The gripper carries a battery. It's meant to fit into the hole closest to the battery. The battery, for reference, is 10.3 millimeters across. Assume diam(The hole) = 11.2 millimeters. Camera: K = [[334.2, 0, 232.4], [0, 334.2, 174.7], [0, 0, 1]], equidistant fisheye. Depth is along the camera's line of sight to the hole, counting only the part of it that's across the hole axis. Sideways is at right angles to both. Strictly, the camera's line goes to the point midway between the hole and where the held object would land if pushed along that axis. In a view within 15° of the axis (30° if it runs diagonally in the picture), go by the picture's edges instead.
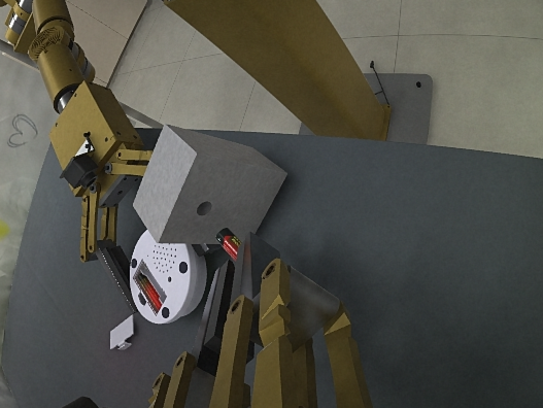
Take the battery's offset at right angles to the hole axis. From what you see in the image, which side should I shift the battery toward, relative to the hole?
The right

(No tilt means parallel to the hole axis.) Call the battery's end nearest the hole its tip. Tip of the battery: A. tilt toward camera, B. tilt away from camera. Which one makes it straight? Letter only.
B

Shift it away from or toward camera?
Toward

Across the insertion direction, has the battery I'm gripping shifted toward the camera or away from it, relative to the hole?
It has shifted away from the camera.

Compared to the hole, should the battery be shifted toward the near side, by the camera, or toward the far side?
Toward the near side, 3.8 mm.
